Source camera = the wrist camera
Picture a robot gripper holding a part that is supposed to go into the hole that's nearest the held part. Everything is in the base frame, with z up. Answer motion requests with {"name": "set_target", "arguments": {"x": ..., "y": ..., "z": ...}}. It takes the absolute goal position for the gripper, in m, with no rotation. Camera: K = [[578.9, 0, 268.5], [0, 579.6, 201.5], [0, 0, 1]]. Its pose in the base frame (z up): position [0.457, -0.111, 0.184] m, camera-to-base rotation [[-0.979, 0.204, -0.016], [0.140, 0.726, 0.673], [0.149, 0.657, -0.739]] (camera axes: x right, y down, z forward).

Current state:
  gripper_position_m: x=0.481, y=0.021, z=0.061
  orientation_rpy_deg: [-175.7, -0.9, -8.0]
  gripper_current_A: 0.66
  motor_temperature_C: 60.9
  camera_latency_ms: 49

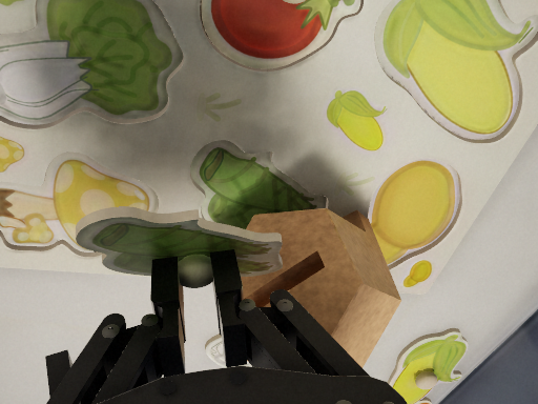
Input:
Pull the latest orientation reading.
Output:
[-175.7, -0.9, -8.0]
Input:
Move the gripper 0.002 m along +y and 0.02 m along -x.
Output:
{"name": "set_target", "arguments": {"x": 0.461, "y": 0.023, "z": 0.061}}
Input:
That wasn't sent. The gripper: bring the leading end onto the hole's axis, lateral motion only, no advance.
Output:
{"name": "set_target", "arguments": {"x": 0.485, "y": 0.024, "z": 0.062}}
